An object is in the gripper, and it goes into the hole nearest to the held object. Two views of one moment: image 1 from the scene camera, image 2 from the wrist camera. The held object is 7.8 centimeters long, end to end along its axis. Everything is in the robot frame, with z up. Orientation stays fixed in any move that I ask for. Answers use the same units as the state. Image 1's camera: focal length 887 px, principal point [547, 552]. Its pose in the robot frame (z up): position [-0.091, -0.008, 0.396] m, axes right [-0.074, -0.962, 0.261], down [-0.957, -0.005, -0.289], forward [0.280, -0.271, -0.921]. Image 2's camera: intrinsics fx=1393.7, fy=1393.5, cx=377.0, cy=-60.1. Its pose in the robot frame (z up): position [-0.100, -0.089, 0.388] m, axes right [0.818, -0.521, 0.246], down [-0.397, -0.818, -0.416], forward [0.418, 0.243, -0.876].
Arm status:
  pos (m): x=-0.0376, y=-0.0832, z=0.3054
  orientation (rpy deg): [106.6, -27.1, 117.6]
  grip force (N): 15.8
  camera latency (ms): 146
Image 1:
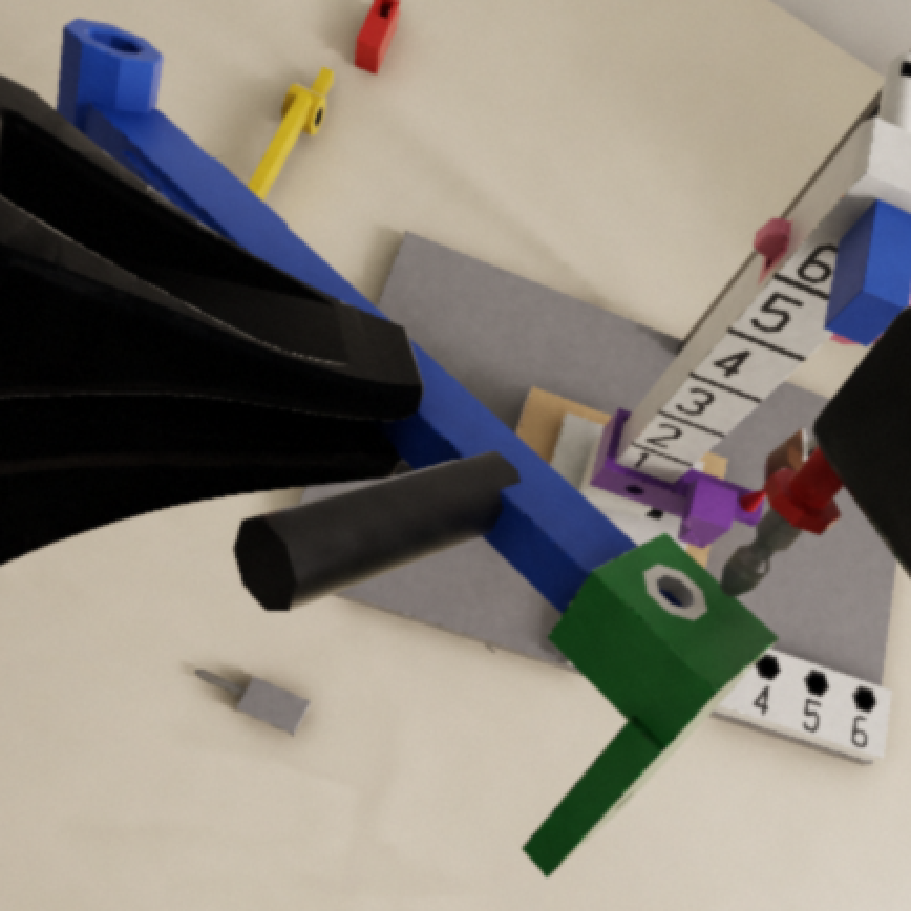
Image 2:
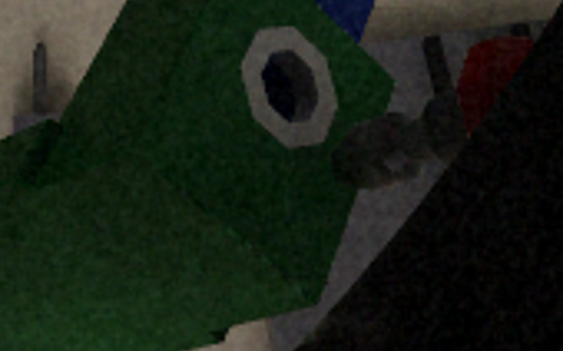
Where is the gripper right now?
x=-0.0376, y=-0.0832, z=0.3054
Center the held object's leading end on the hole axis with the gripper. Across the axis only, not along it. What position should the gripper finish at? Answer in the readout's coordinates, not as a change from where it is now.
x=-0.0361, y=-0.0753, z=0.3070
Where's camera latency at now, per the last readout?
146 ms
